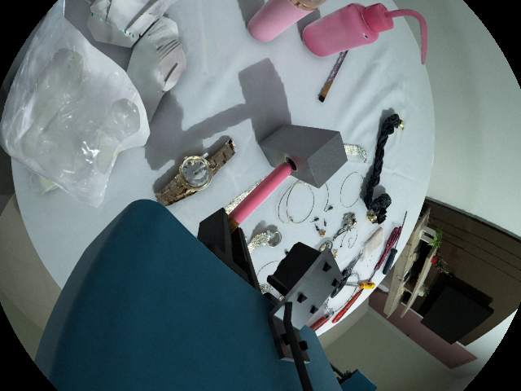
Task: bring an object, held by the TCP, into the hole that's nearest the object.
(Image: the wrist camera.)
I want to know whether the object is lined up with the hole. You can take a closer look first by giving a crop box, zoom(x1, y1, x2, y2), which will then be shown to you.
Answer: zoom(220, 150, 320, 250)
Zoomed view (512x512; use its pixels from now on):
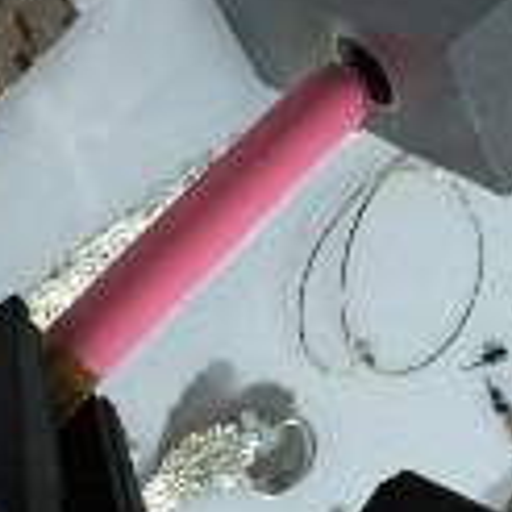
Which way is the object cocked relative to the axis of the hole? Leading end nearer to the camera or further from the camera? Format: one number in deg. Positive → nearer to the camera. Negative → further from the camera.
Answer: -8
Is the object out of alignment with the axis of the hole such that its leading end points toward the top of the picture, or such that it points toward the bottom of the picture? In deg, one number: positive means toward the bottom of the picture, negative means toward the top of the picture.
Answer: -4
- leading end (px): (356, 76)
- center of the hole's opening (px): (364, 71)
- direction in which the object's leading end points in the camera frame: [0.68, -0.68, 0.28]
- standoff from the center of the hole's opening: 1.9 mm
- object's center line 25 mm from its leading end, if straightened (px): (251, 164)
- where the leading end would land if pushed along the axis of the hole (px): (364, 70)
